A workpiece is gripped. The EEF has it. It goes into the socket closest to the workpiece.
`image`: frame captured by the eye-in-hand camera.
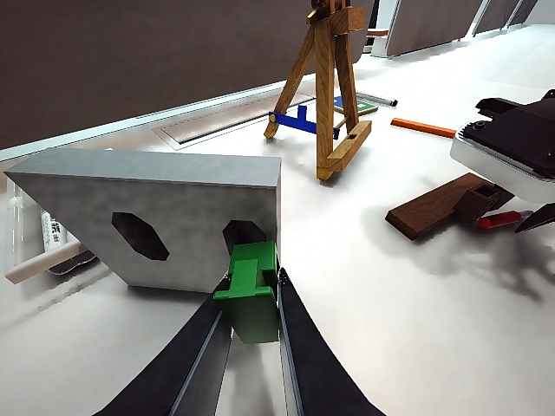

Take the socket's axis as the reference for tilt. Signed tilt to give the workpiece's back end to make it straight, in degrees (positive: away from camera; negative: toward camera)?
+7°
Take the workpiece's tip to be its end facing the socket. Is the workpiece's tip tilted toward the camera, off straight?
No.
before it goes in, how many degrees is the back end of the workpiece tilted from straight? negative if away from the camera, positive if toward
+7°
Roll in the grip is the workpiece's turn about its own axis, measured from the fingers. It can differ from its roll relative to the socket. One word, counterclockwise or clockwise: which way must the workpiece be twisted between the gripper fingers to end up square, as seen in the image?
clockwise
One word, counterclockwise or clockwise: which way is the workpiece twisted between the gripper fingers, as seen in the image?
counterclockwise
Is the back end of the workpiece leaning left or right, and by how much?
Right, 5°
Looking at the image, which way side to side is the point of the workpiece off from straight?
Left
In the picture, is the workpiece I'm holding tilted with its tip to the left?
Yes
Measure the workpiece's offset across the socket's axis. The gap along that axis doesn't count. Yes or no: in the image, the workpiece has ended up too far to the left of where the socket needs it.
No
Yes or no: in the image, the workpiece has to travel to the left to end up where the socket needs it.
Yes
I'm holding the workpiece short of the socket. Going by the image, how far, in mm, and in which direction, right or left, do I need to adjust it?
8 mm, left
